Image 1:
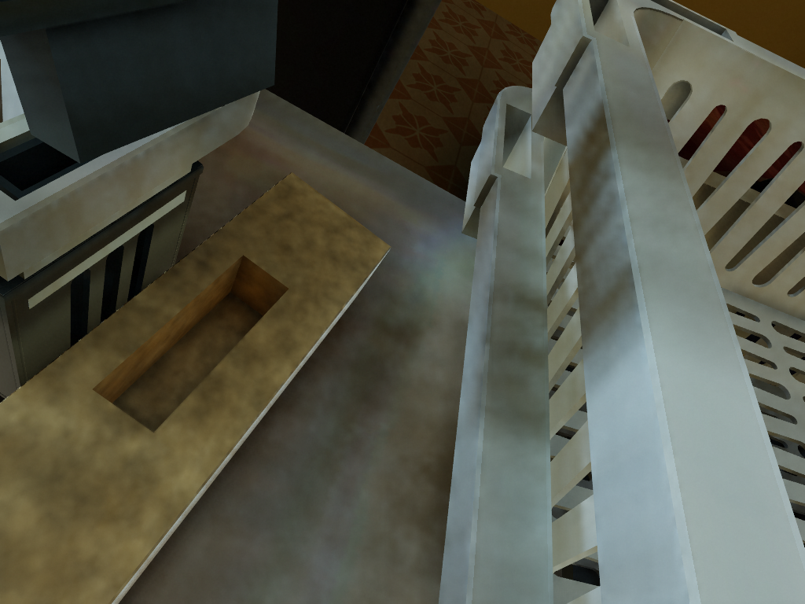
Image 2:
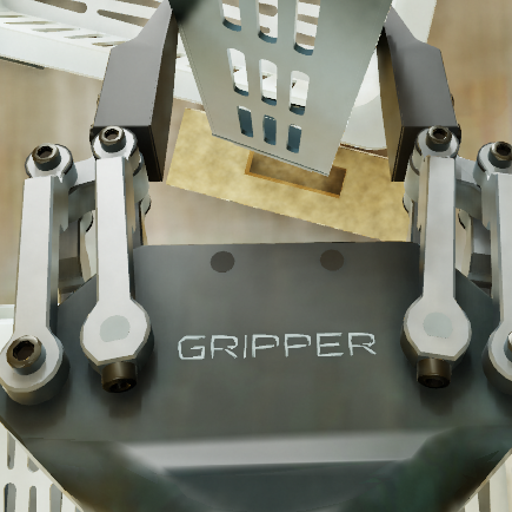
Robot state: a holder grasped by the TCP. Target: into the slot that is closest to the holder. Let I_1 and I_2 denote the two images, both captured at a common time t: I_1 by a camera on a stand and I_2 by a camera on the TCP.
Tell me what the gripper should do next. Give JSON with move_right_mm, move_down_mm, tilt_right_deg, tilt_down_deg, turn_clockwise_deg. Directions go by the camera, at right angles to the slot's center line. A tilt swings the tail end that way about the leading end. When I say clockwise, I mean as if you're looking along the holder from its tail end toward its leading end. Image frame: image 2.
{"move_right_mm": 4.3, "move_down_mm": 14.1, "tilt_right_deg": -6, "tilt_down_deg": 15, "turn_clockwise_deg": -5}
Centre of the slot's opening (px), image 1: (204, 331)
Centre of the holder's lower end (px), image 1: (171, 105)
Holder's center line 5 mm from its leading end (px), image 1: (168, 74)
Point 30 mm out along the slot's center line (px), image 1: (224, 268)
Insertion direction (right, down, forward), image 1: [-0.44, 0.52, 0.74]
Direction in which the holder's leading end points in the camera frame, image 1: [-0.22, 0.68, 0.70]
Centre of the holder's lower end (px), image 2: (275, 149)
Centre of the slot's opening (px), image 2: (295, 171)
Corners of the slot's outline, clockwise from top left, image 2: (251, 144), (347, 169), (339, 198), (244, 174)
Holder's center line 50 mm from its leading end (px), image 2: (276, 120)
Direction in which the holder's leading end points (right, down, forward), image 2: [-0.05, 0.29, 0.96]
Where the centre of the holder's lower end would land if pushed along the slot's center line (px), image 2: (287, 146)
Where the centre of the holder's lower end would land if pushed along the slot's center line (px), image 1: (144, 322)
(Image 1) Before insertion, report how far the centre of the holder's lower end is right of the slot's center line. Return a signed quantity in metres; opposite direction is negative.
-0.0147
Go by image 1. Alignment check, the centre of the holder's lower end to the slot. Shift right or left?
Right
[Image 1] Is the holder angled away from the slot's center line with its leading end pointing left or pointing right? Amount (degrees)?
Right, 12°
